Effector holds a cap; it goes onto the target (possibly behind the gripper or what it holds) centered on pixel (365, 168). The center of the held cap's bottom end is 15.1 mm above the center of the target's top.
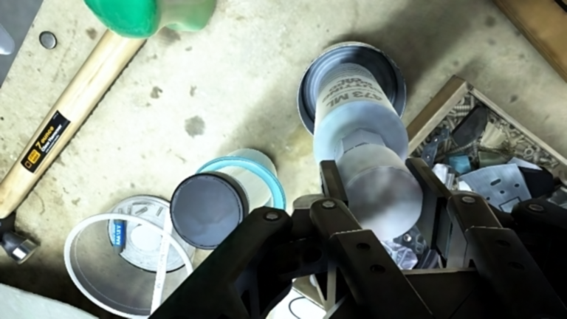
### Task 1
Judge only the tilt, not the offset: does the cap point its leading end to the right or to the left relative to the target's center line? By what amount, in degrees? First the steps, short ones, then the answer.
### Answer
Leading end at x=367, y=178
20 mm back along its center line: x=378, y=199
If it were straight, that would be at x=373, y=199
The difference has a component of 5.1 px to the right
At about 2.6 px/mm, that's 5.1 / 2.6 = 2.0 mm
Its back end leans asin(2.0 / 20) = 6° that way, so its leading end points to the left
Final answer: Left, 6°
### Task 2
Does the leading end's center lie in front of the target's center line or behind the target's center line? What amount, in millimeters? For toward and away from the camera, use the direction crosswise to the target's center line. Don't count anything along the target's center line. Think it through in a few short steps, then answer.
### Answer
Leading end at x=367, y=178, target at x=365, y=168
Gap along the axis ≈ 15.1 mm
Pushed straight on, it lands at x=364, y=165
Its miss has a component of 3.9 px toward the viewer
Scale that way ≈ 1.93 px/mm
Offset = 3.9 / 1.93 = 2.0 mm
Final answer: In front, 2.0 mm
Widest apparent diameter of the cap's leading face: 75 px
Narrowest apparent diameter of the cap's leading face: 66 px
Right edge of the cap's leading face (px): x=404, y=168
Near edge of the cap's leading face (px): x=360, y=145
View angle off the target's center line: 24°
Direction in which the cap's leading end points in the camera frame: [0.00, -0.37, 0.93]
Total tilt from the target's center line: 6°
